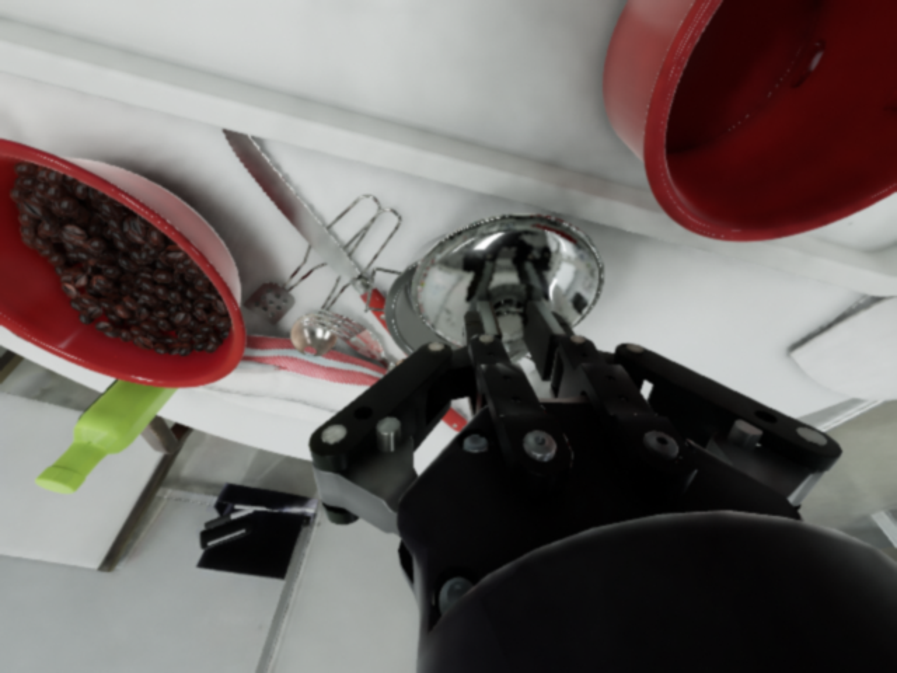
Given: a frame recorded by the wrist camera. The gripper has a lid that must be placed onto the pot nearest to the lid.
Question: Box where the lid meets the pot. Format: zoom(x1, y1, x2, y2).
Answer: zoom(250, 0, 810, 560)
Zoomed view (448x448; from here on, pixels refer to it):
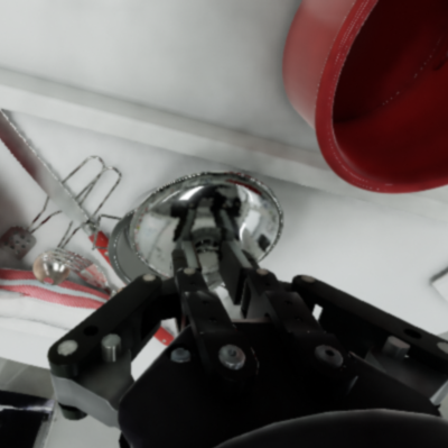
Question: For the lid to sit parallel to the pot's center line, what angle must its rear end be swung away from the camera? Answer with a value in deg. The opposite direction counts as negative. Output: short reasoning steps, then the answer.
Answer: If it were straight, the lid would be seen about 36° from end-on
It's seen about 46° from end-on
Its rear end leans 46 - 36 = 10° farther from the camera, so its leading end points closer to the camera
Final answer: -10
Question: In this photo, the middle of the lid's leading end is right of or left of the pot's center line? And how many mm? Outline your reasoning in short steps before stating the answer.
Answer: Leading end at (204, 236), pot at (172, 259)
Gap along the axis ≈ 17.5 mm
Pushed straight on, it lands at (202, 221)
Its miss has a component of 31.4 px right
Scale that way ≈ 1.38 px/mm
Offset = 31.4 / 1.38 = 22.8 mm
Final answer: Right, 22.8 mm
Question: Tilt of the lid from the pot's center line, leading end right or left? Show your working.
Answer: Leading end at (204, 236)
10 mm back along its center line: (206, 248)
If it were straight, that would be at (205, 246)
The difference has a component of 0.8 px right
At about 1.65 px/mm, that's 0.8 / 1.65 = 0.5 mm
Its rear end leans asin(0.5 / 10) = 3° that way, so its leading end points left
Final answer: Left
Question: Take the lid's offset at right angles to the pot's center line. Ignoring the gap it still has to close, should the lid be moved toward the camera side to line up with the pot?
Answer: No
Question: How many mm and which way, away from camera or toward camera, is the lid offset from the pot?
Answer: 33.3 mm toward the camera.
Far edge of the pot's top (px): (175, 301)
